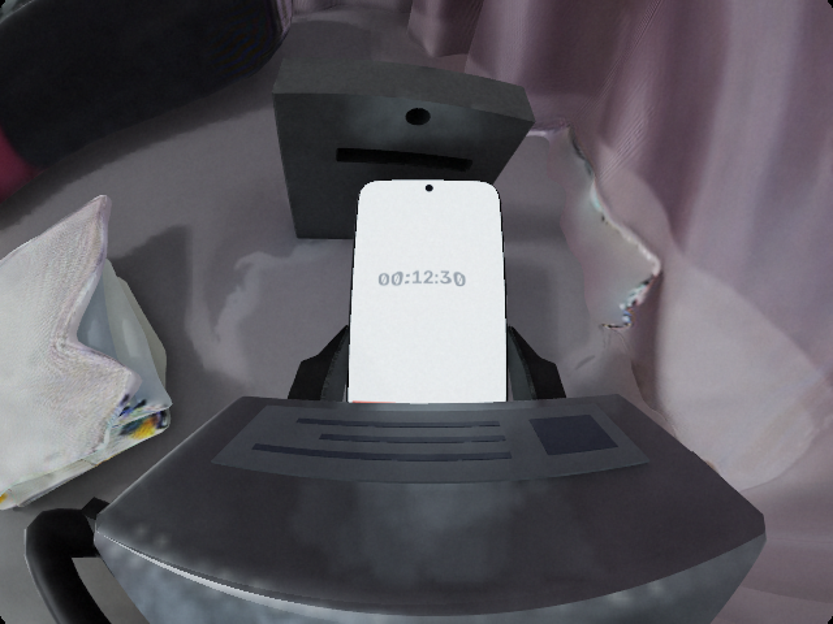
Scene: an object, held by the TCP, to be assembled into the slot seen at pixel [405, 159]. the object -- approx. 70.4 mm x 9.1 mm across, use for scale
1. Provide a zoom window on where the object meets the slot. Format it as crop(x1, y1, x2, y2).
crop(240, 70, 640, 470)
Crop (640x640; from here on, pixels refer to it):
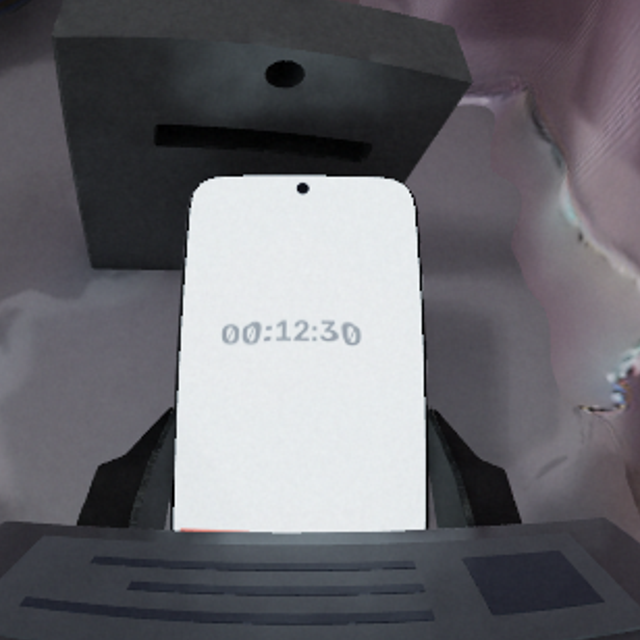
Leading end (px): [302, 179]
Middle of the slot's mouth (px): [264, 142]
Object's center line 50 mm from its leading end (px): [301, 331]
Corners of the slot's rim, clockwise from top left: [153, 123], [374, 143], [364, 163], [153, 146]
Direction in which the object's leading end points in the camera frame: [0.02, -0.98, 0.18]
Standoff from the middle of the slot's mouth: 16 mm
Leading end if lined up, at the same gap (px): [266, 181]
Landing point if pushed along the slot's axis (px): [299, 140]
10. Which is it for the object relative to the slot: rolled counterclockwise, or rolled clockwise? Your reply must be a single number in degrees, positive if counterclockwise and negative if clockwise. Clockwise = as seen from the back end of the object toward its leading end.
+14
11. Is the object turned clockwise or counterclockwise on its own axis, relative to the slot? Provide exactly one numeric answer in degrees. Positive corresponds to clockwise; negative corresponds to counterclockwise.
-14
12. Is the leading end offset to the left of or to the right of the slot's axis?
Right
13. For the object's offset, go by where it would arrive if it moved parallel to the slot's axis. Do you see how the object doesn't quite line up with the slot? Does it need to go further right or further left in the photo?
It needs to go further left.
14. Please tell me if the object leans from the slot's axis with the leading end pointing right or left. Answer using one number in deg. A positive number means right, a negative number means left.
+4
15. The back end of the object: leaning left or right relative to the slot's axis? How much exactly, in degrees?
Left, 4 degrees
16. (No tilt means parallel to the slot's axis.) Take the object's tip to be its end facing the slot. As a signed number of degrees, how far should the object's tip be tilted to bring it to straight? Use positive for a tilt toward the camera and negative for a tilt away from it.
-5°
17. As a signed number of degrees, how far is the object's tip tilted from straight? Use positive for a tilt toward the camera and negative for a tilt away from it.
+5°
